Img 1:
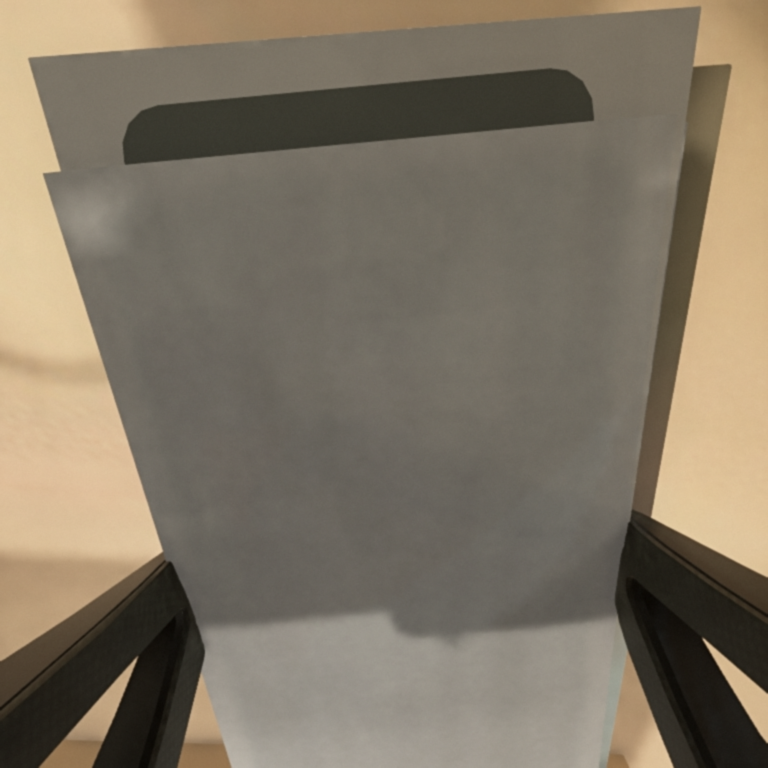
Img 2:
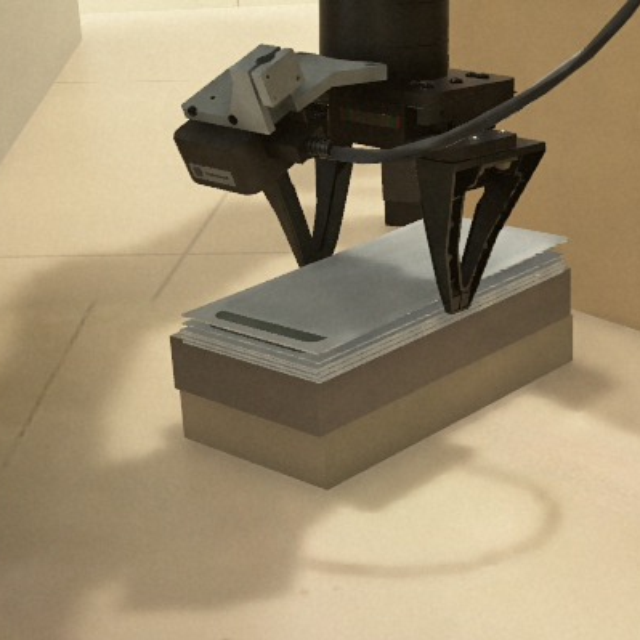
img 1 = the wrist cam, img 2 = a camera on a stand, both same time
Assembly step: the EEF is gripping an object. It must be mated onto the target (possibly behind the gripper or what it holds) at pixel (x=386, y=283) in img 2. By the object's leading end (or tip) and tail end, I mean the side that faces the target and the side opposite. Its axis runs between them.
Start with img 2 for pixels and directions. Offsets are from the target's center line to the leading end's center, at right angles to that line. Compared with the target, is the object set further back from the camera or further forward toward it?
Further forward
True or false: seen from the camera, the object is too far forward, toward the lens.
True
